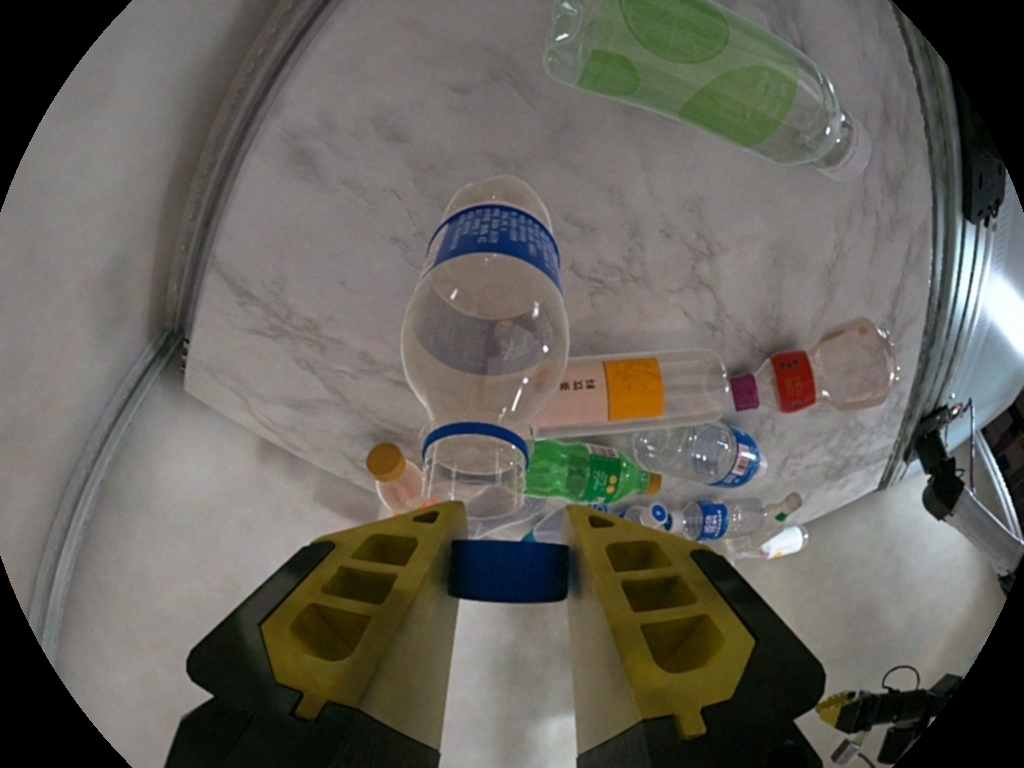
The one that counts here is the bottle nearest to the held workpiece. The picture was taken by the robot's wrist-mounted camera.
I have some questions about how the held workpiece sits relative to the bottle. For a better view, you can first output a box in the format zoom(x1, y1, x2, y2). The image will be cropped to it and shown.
zoom(340, 418, 690, 768)
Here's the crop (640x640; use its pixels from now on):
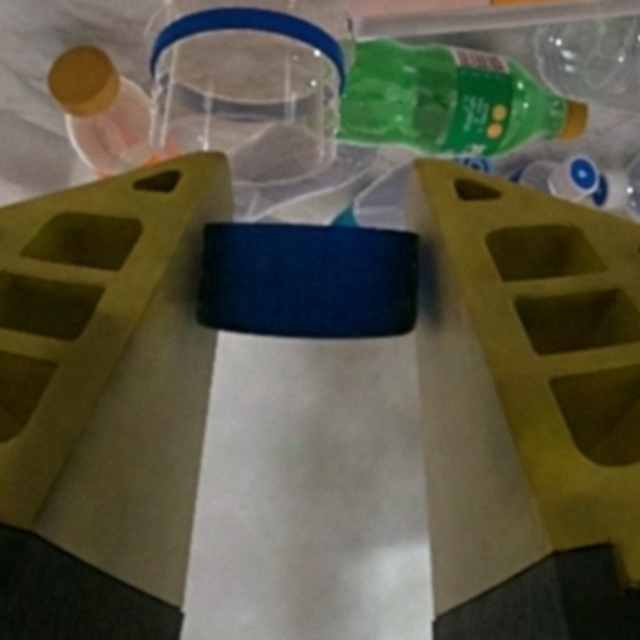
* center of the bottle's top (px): (242, 154)
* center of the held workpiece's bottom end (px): (307, 234)
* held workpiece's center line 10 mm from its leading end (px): (304, 312)
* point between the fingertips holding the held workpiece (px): (310, 186)
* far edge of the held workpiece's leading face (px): (302, 242)
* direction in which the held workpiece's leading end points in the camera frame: [0.04, -0.87, 0.50]
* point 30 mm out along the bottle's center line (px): (225, 378)
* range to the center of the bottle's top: 9.2 cm
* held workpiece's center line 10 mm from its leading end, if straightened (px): (304, 311)
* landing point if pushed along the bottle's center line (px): (309, 155)
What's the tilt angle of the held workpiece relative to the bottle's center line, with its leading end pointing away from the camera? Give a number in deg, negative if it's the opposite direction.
-11
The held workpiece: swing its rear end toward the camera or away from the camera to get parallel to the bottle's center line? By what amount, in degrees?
toward, 11°
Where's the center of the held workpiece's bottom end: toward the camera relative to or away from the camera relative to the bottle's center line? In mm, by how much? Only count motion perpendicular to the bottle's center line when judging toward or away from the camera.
toward, 1.2 mm
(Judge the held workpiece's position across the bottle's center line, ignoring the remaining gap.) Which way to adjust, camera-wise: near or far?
Far.
